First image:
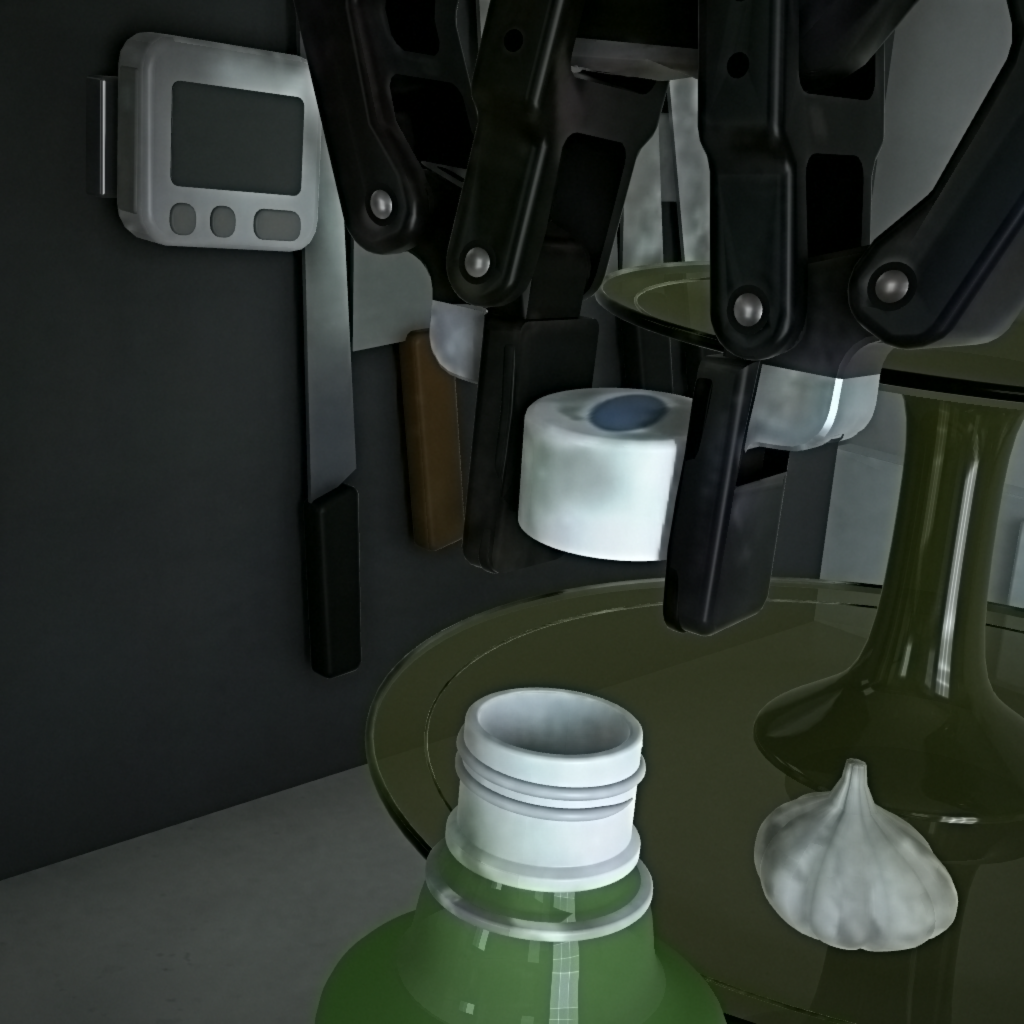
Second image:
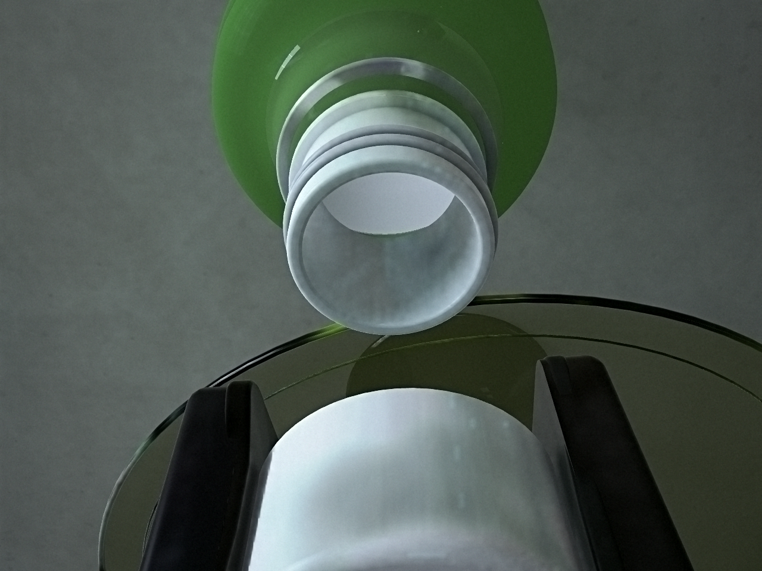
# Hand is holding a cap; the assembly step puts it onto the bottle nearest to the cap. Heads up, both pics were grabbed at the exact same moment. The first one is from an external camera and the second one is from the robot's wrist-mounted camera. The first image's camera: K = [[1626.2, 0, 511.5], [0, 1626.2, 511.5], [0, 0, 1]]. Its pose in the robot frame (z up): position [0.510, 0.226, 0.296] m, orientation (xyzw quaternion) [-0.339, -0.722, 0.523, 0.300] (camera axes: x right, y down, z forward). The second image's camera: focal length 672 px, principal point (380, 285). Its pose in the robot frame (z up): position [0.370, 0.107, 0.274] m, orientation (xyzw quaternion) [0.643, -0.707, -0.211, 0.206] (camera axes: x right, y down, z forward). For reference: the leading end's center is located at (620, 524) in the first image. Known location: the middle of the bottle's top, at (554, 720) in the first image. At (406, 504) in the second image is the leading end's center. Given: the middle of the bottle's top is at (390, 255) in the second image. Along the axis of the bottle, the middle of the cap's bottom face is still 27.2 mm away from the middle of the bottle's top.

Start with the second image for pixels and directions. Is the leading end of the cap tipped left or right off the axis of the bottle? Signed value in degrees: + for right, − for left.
0.5

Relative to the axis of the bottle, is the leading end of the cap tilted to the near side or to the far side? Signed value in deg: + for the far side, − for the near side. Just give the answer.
3.9

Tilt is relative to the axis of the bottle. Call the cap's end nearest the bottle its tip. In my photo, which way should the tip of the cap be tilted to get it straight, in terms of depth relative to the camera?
Toward the camera

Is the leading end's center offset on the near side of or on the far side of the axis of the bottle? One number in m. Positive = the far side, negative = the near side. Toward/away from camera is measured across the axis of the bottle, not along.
0.0124

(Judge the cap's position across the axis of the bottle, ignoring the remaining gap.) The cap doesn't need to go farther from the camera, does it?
No, it doesn't.
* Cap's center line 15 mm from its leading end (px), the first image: (627, 425)
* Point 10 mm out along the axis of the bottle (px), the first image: (560, 655)
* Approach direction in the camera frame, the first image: [-0.08, 0.96, 0.27]
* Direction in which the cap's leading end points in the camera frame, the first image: [-0.04, 0.94, 0.33]
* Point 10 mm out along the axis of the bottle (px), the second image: (393, 303)
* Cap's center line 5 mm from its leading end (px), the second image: (408, 546)
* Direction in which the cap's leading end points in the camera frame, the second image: [-0.01, -0.51, 0.86]
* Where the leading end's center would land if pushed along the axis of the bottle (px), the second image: (396, 334)
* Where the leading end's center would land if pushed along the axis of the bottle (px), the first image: (603, 697)
